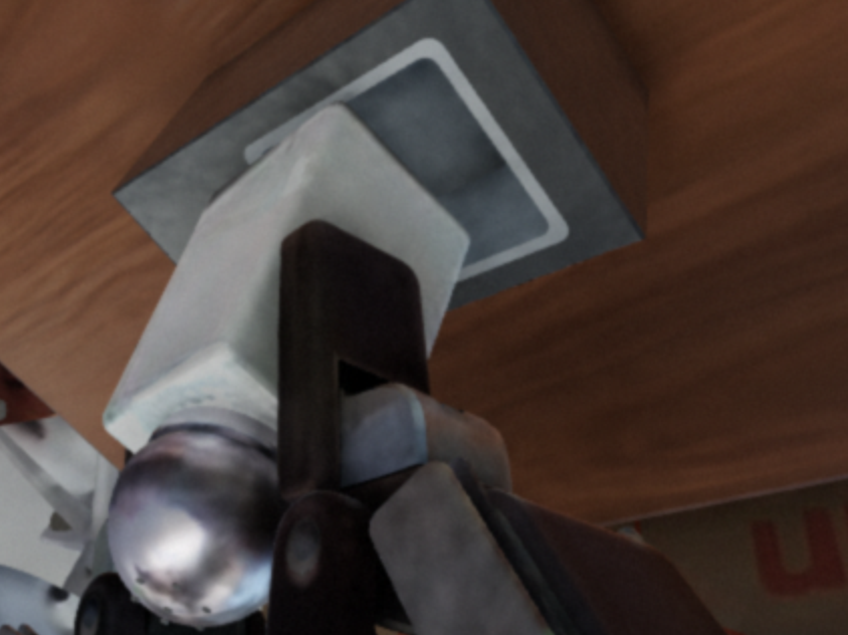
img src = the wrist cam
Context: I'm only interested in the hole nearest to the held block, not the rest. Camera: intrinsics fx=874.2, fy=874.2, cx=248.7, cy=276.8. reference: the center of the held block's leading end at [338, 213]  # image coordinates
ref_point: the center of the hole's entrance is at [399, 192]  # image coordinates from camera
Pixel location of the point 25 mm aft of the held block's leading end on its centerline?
[299, 303]
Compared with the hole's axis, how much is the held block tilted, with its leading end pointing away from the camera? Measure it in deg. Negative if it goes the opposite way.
-1
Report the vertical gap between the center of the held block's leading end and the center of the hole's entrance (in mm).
3.9
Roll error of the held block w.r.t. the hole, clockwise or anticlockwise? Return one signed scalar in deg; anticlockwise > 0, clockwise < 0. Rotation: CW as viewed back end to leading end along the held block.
+6
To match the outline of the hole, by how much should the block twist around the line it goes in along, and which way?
Clockwise, 6°.
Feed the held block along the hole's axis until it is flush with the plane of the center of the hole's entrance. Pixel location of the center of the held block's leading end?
[344, 201]
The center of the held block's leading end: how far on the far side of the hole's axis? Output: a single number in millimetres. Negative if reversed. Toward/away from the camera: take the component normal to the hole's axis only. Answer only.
+6.6
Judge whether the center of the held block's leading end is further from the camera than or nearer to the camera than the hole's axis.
further
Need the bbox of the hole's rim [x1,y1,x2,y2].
[255, 52, 554, 302]
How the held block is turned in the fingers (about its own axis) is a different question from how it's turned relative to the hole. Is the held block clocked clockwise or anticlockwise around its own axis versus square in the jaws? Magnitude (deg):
1° clockwise
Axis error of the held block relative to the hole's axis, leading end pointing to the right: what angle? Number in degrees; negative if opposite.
-1
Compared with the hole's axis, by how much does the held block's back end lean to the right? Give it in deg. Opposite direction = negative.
+1
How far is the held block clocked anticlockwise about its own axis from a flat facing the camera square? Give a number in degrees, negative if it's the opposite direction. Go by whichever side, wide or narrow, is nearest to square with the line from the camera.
-28
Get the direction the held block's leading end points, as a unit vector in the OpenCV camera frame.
[0.32, -0.63, 0.71]
